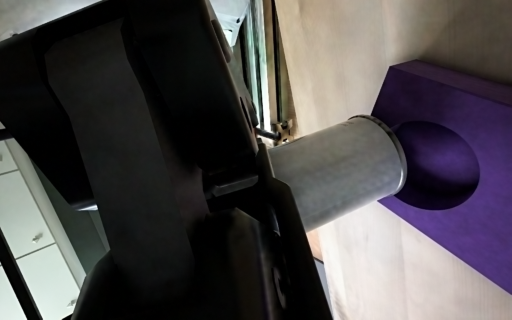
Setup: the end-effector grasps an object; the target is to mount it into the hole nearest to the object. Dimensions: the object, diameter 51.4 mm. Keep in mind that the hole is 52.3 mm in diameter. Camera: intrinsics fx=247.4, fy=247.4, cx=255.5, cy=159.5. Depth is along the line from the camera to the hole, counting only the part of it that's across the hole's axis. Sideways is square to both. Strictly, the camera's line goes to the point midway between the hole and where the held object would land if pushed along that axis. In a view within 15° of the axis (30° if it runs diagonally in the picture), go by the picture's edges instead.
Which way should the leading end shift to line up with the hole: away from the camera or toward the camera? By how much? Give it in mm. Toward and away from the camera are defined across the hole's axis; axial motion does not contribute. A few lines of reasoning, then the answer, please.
Leading end at [370, 155], hole at [418, 167]
Gap along the axis ≈ 9.4 mm
Pushed straight in, it lands at [378, 151]
Its miss has a component of 20.1 px away from the camera
Scale that way ≈ 1.57 px/mm
Offset = 20.1 / 1.57 = 12.8 mm
=> toward, 12.8 mm
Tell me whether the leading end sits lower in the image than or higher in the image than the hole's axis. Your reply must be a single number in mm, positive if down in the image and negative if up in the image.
-19.6
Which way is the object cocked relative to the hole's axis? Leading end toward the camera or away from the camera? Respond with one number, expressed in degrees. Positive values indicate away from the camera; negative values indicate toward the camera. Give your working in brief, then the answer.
Leading end at [370, 155]
50 mm back along its center line: [297, 185]
If it were straight, that would be at [313, 188]
The difference has a component of 15.7 px away from the camera
At about 1.17 px/mm, that's 15.7 / 1.17 = 13.4 mm
Its rear end leans asin(13.4 / 50) = 16° that way, so its leading end points toward the camera
=> -16
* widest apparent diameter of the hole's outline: 109 px
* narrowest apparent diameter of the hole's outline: 86 px
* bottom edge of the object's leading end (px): [395, 194]
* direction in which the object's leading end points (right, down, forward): [0.91, -0.34, 0.22]
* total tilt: 17°
